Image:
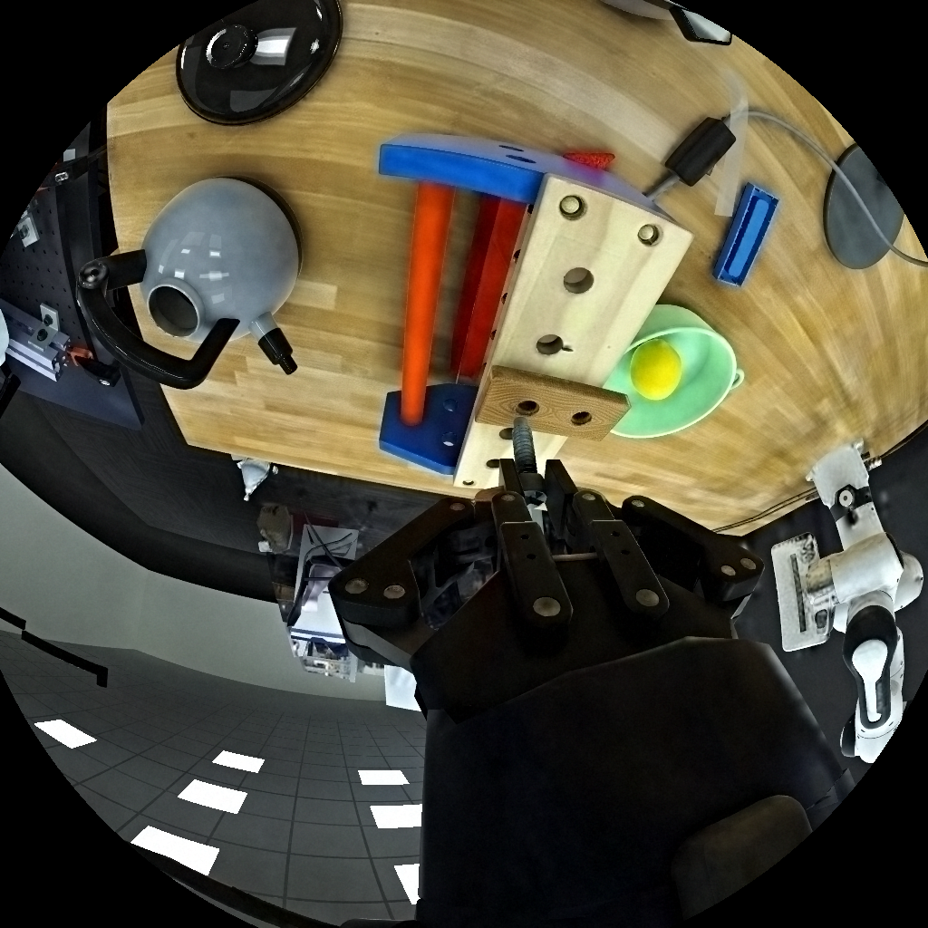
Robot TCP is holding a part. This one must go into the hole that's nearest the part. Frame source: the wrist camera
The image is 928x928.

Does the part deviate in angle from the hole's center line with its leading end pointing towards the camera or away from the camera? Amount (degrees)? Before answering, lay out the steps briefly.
If it were straight, the part would be seen about 53° from end-on
It's seen about 46° from end-on
Its back end leans 53 - 46 = 7° towards the camera, so its leading end points away from the camera
Answer: Away, 7 deg

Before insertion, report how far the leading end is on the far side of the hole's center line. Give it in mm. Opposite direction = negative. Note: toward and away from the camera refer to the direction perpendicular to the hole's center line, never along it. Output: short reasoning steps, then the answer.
Leading end at [520, 421], hole at [527, 408]
Gap along the axis ≈ 6.9 mm
Pushed straight in, it lands at [519, 412]
Its miss has a component of 2.2 px away from the camera
Scale that way ≈ 1.08 px/mm
Offset = 2.2 / 1.08 = 2.0 mm
Answer: 2.0

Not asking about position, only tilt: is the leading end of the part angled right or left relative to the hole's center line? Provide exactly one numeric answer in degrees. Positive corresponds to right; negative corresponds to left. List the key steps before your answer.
Leading end at [520, 421]
50 mm back along its center line: [529, 496]
If it were straight, that would be at [528, 501]
The difference has a component of 1.2 px right
At about 2.03 px/mm, that's 1.2 / 2.03 = 0.6 mm
Its back end leans asin(0.6 / 50) = 1° that way, so its leading end points left
Answer: -1

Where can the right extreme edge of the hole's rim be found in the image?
[538, 407]

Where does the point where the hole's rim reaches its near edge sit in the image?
[526, 401]

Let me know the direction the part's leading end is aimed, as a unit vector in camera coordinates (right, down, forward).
[0.01, -0.80, 0.60]

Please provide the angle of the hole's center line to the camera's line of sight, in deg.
51 deg

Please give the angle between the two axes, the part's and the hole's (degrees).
6 deg
